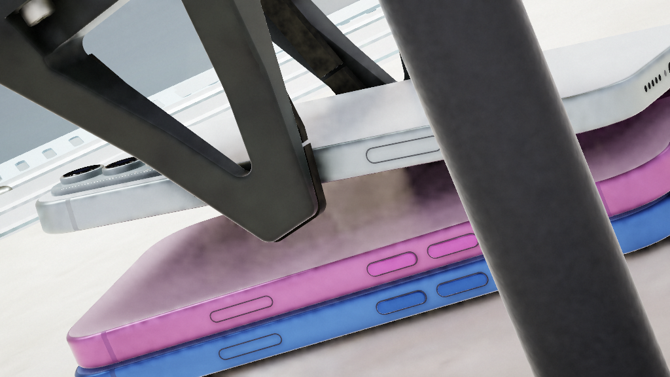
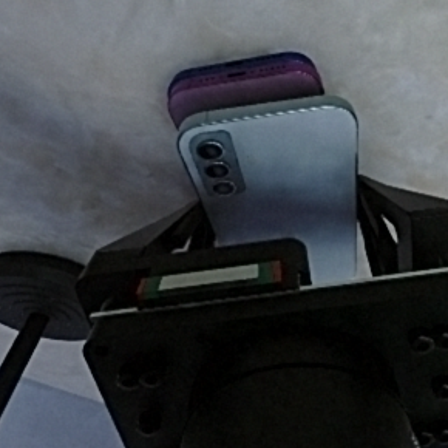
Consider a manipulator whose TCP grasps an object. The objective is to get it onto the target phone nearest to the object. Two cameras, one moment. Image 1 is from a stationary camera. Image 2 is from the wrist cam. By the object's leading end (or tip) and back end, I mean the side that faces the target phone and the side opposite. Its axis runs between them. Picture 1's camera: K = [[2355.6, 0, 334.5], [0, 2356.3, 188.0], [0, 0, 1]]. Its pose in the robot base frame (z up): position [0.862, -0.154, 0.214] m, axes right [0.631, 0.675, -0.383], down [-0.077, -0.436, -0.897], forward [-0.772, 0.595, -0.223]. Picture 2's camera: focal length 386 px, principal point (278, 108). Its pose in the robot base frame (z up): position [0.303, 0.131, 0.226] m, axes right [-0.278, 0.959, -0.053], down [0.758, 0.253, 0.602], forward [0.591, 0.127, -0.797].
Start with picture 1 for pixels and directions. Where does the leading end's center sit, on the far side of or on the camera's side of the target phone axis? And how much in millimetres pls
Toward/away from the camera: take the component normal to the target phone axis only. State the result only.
5.2 mm to the far side
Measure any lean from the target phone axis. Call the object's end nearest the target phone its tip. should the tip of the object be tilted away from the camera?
yes
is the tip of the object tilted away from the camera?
no
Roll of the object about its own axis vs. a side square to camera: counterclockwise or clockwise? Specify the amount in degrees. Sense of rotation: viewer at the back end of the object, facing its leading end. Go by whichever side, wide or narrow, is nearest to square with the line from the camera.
26° clockwise
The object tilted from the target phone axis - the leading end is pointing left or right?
left
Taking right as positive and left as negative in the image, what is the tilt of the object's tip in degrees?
-7°
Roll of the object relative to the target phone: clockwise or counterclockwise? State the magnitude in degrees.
6° clockwise
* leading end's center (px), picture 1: (371, 145)
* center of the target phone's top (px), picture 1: (383, 201)
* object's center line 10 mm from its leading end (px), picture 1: (360, 103)
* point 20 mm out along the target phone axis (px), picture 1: (349, 121)
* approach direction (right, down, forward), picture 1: [0.38, 0.90, 0.22]
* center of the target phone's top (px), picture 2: (274, 193)
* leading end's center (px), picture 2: (284, 211)
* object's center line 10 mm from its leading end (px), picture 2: (285, 228)
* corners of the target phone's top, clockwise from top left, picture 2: (156, 92), (318, 65), (356, 264), (247, 273)
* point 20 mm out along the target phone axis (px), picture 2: (271, 225)
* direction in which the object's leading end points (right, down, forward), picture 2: [-0.07, -0.65, 0.75]
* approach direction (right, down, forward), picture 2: [0.05, -0.60, 0.80]
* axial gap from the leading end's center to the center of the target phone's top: 11.7 mm
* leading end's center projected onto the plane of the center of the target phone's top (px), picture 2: (284, 193)
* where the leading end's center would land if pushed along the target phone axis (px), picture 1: (391, 192)
